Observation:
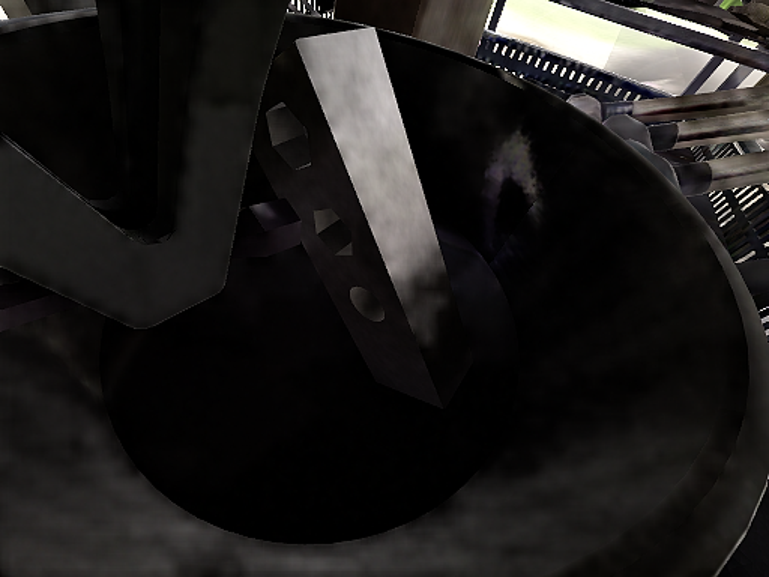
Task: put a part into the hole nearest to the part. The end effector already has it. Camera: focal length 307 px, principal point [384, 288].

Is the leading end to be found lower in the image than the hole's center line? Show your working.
Leading end at [285, 222], hole at [333, 233]
Gap along the axis ≈ 9.5 mm
Pushed straight in, it lands at [315, 205]
Its miss has a component of 33.4 px toward the top of the picture
Scale that way ≈ 4.18 px/mm
Offset = 33.4 / 4.18 = 8.0 mm
Answer: No
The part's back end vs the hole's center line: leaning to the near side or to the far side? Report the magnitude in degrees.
Near side, 6°
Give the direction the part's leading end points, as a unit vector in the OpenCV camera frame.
[0.60, -0.40, 0.69]
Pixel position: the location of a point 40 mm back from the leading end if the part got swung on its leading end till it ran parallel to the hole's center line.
[85, 340]
